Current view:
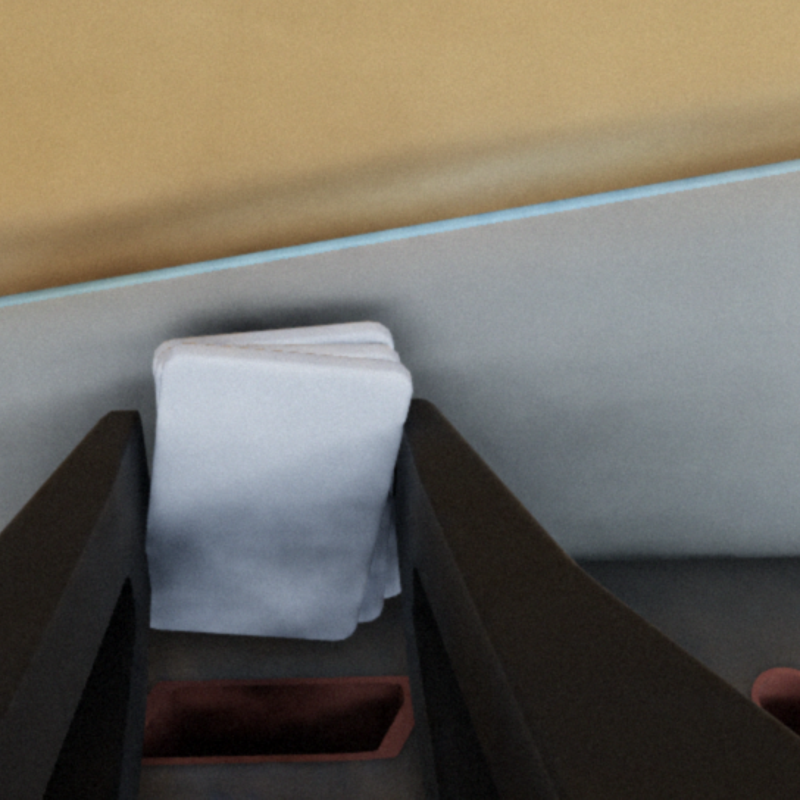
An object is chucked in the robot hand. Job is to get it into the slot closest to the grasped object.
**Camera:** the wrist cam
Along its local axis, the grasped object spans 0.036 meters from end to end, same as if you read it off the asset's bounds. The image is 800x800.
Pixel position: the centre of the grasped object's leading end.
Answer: (276, 621)
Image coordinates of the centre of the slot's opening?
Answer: (272, 719)
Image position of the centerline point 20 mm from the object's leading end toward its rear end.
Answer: (277, 471)
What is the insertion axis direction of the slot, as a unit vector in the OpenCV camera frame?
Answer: [-0.01, 0.79, 0.61]
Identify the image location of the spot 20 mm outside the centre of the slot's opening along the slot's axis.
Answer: (273, 599)
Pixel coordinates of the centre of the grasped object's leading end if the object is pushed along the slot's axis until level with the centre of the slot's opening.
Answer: (275, 665)
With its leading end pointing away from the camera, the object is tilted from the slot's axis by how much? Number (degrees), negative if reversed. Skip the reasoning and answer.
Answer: -6
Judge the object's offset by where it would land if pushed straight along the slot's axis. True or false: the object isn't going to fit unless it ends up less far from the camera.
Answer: True
